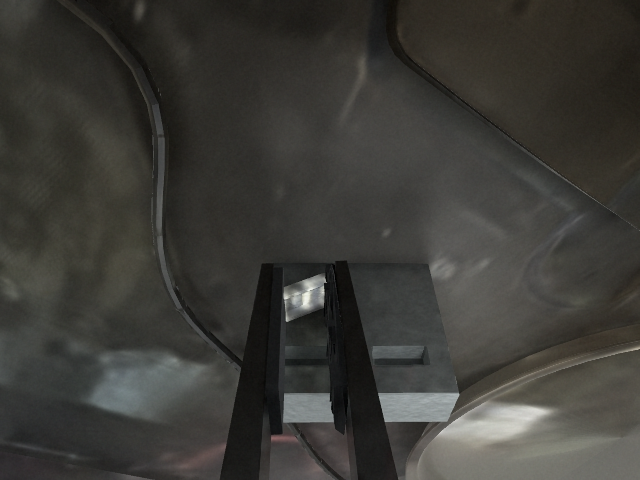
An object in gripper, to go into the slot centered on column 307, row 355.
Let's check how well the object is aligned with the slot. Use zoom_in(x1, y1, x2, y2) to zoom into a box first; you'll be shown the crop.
zoom_in(250, 270, 380, 400)
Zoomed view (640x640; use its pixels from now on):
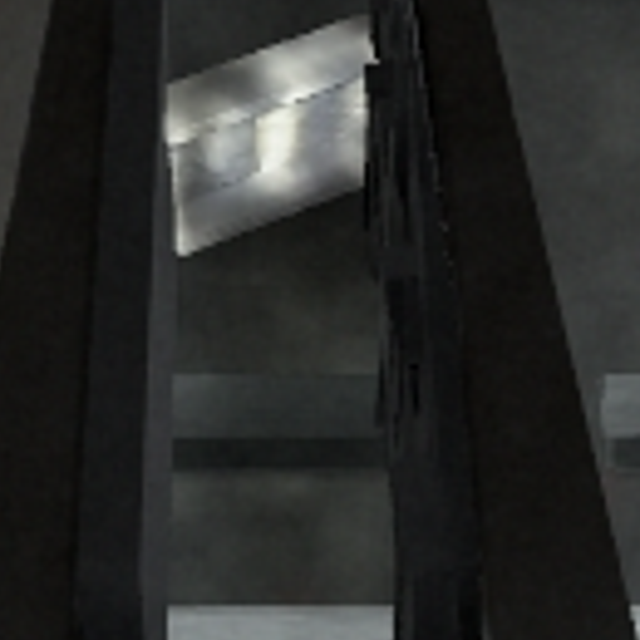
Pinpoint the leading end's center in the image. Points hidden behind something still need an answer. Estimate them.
(275, 197)
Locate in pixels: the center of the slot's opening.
(284, 422)
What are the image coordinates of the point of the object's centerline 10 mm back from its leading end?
(270, 100)
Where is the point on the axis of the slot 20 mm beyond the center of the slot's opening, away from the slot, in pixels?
(286, 241)
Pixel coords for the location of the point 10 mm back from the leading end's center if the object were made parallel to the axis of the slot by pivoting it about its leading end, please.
(275, 101)
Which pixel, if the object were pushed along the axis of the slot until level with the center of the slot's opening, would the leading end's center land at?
(275, 277)
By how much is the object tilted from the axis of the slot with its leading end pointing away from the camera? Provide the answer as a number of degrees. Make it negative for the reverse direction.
0
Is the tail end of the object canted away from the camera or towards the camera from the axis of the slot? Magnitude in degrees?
0°
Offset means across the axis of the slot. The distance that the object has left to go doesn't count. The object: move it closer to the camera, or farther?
Closer
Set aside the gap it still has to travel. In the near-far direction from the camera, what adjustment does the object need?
Move it nearer the camera.
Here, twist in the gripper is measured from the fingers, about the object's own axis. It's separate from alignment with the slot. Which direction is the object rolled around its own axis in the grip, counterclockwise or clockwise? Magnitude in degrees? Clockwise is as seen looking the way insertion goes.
23° counterclockwise
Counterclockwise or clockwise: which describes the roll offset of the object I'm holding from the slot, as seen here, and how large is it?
Counterclockwise, 25°.
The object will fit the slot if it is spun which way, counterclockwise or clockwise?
clockwise
